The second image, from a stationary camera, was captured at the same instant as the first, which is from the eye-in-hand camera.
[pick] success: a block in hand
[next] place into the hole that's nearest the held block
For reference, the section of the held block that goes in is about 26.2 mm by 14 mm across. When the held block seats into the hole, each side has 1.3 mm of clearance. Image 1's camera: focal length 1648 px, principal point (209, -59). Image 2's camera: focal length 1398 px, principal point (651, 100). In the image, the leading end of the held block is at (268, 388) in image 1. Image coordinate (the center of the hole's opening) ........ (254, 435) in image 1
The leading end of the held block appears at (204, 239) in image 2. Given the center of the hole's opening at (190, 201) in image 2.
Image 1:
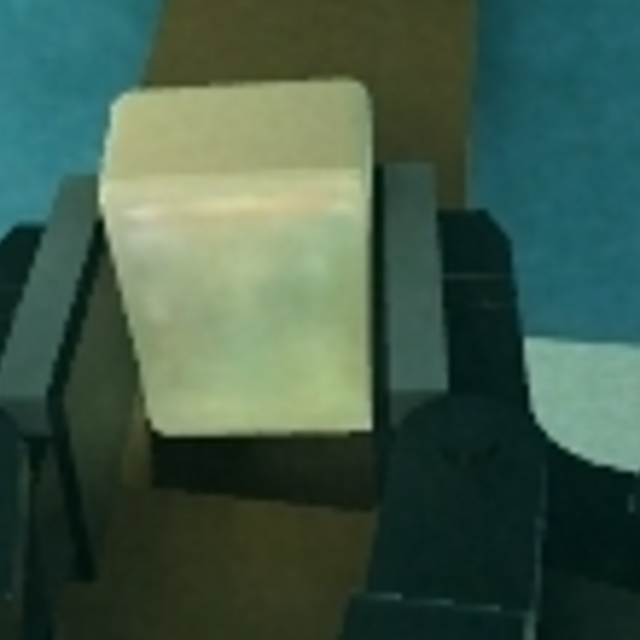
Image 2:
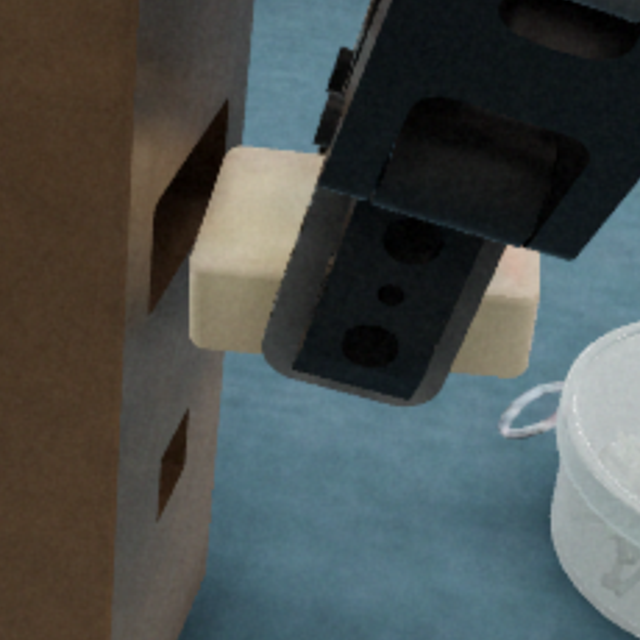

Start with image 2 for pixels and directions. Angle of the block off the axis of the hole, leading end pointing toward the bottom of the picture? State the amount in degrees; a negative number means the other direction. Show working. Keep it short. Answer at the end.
Leading end at (204, 239)
30 mm back along its center line: (437, 263)
If it were straight, that would be at (433, 284)
The difference has a component of 21.1 px toward the top of the picture
At about 7.7 px/mm, that's 21.1 / 7.7 = 2.7 mm
Its rear end leans asin(2.7 / 30) = 5° that way, so its leading end points toward the bottom of the picture
Answer: 5

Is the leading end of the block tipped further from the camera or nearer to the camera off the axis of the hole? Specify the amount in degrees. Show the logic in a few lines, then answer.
If it were straight, the block would be seen about 77° from end-on
It's seen about 79° from end-on
Its rear end leans 79 - 77 = 2° further from the camera, so its leading end points nearer to the camera
Answer: Nearer, 2°

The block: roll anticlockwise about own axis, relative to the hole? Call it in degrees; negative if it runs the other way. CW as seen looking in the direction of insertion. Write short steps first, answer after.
Across its leading end, its midline runs from (204, 196) to (205, 280)
Matched to the hole, that would run from (205, 194) to (204, 283)
So it's rolled about 4° anticlockwise
Answer: 4

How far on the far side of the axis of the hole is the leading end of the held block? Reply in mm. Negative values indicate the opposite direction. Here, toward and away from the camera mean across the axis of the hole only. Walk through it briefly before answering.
Image 2: leading end at (204, 239), hole at (190, 201)
Image 1: leading end at (268, 388), hole at (254, 435)
Let g be the gap along the axis, d the offset away from image 2's camera, and s the offset downward in image 2
s ≈ 4.5 mm
In image 2 it looks 2.8 mm out along the axis: 0.97 g + 0.24 d = 2.8
In image 1 it looks 1.6 mm across the axis (right is positive): -0.73 d + 0.68 s = 1.6
Solving: g = 2.4 mm, d = 2.0 mm
Answer: 2.0
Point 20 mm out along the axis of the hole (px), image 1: (253, 319)
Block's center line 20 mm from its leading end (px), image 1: (250, 276)
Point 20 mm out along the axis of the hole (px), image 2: (345, 231)
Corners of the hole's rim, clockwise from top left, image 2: (229, 94), (221, 197), (147, 319), (153, 205)
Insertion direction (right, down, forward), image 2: [-0.98, -0.20, -0.06]
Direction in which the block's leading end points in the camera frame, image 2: [-0.99, -0.11, -0.11]
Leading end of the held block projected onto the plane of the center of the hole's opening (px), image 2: (186, 236)
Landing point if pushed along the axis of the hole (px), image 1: (268, 401)

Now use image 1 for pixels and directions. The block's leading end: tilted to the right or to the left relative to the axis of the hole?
Right

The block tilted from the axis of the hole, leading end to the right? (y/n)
Yes
